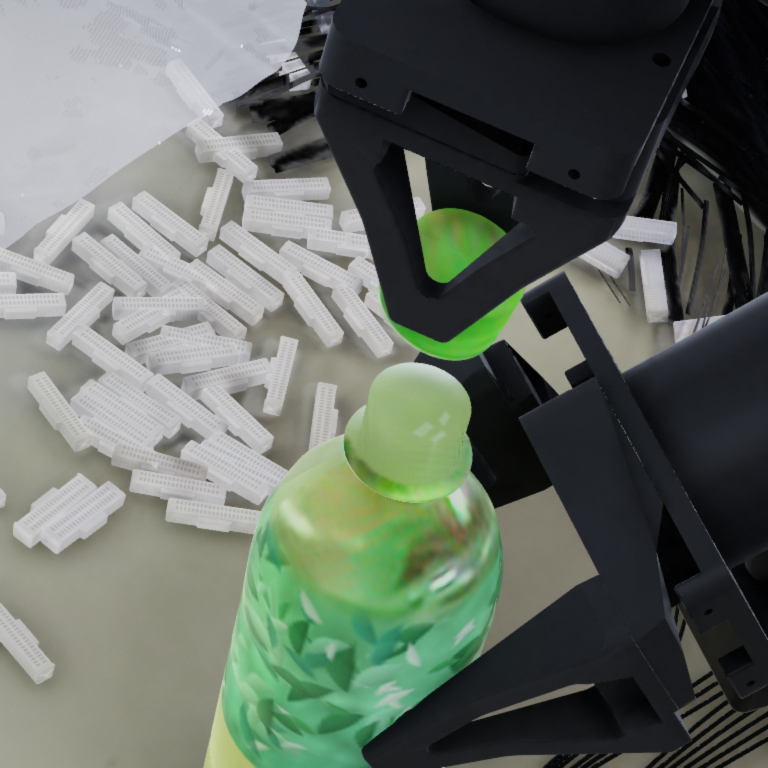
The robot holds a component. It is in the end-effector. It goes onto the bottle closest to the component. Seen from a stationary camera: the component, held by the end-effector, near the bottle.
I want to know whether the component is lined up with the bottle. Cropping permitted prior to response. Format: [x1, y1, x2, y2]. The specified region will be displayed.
[270, 230, 590, 550]
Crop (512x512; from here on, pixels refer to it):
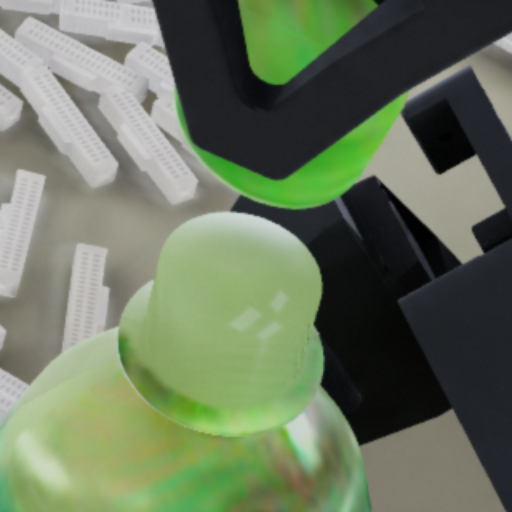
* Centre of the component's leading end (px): [267, 123]
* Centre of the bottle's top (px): [240, 275]
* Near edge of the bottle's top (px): [223, 335]
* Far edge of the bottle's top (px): [258, 215]
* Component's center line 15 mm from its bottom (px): [310, 61]
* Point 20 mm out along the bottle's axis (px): [267, 184]
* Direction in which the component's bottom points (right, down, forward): [-0.38, 0.56, 0.73]
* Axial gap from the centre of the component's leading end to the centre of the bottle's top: 24.4 mm
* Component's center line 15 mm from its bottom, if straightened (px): [288, 52]
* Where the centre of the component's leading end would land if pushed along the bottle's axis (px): [235, 235]
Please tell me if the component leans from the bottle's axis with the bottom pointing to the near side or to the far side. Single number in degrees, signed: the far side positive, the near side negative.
+1
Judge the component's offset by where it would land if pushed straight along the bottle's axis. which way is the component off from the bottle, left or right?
left
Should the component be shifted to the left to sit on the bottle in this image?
No
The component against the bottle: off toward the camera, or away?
away
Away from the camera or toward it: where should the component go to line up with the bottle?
Toward it
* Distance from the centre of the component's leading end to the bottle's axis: 7.6 mm
